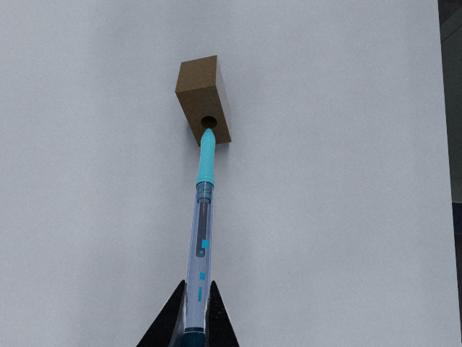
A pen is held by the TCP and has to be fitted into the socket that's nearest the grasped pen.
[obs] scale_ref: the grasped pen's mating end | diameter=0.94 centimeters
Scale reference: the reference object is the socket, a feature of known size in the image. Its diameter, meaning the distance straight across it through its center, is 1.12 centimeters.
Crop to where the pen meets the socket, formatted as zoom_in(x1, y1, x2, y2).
zoom_in(140, 90, 240, 190)
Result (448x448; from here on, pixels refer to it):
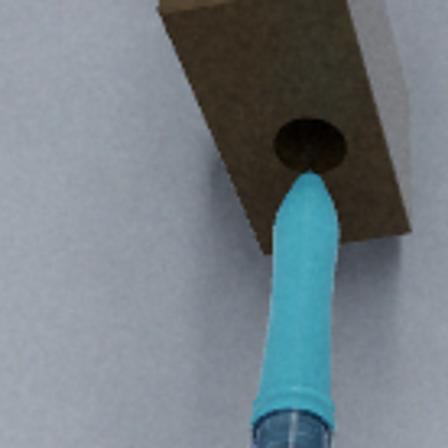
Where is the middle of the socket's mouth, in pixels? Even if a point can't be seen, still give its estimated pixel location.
(310, 146)
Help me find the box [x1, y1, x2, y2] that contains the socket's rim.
[273, 117, 346, 174]
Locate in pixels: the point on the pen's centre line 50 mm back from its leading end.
(294, 404)
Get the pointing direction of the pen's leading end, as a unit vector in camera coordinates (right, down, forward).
[-0.02, -0.73, 0.68]
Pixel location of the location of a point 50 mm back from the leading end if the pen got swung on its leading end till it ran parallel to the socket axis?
(294, 422)
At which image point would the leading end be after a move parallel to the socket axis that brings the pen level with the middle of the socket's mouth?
(311, 156)
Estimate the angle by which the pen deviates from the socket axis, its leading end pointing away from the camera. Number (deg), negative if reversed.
4
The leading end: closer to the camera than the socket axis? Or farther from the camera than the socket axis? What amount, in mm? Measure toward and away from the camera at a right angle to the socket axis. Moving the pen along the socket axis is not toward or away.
farther, 2 mm
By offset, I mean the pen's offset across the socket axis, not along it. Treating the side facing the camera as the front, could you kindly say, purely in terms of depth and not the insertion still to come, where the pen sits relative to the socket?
Behind it
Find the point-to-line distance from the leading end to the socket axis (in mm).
2 mm
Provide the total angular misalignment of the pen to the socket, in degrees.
4 degrees
